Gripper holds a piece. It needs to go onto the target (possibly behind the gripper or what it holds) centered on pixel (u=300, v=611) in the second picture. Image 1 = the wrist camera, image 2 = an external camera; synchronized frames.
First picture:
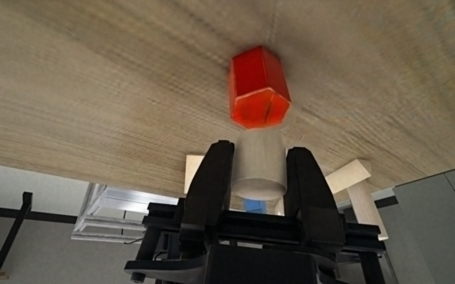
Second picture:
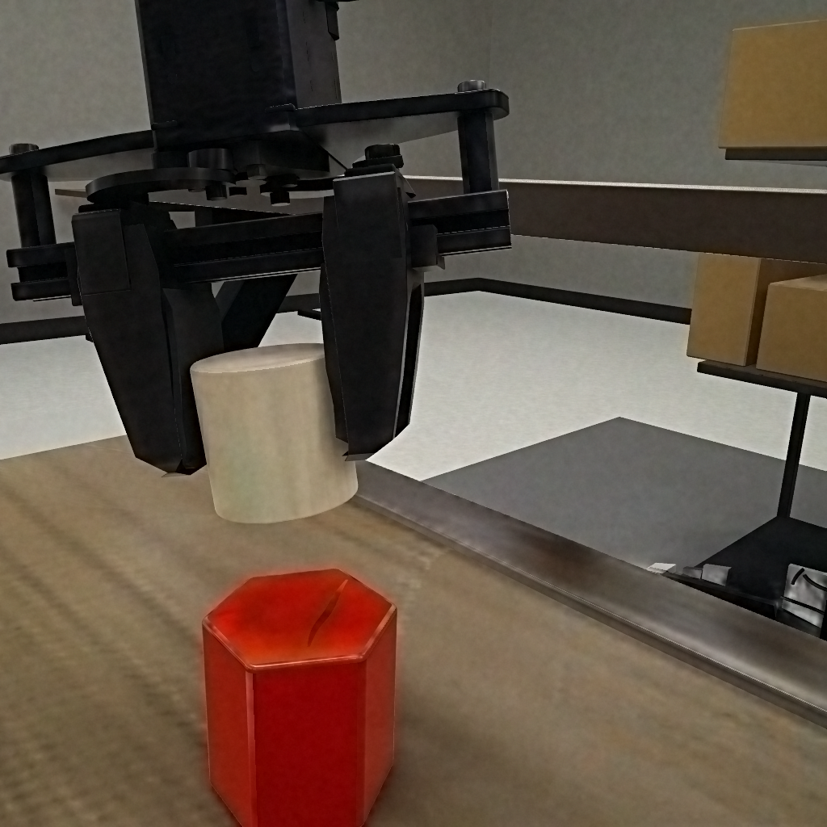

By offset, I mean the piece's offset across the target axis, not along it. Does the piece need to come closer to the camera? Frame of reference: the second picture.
Yes.

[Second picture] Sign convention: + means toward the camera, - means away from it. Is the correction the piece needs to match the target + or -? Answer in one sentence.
The correction is +.

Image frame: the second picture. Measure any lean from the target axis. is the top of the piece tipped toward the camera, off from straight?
no

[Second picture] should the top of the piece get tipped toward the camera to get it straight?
yes

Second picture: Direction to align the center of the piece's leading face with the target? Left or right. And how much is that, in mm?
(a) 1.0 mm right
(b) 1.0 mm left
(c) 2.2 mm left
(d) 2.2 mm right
d

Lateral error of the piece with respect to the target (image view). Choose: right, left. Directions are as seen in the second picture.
Left
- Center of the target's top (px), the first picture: (259, 112)
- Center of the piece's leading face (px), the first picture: (259, 142)
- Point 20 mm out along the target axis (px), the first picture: (263, 137)
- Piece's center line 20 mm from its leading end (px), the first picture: (258, 173)
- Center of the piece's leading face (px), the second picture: (287, 497)
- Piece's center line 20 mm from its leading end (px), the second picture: (272, 403)
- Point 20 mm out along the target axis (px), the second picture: (299, 524)
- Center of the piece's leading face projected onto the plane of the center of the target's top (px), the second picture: (289, 605)
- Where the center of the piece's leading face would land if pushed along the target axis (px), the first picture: (255, 110)

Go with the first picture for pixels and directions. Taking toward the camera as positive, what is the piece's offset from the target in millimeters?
2.1 mm

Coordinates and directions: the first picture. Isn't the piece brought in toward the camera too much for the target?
Yes
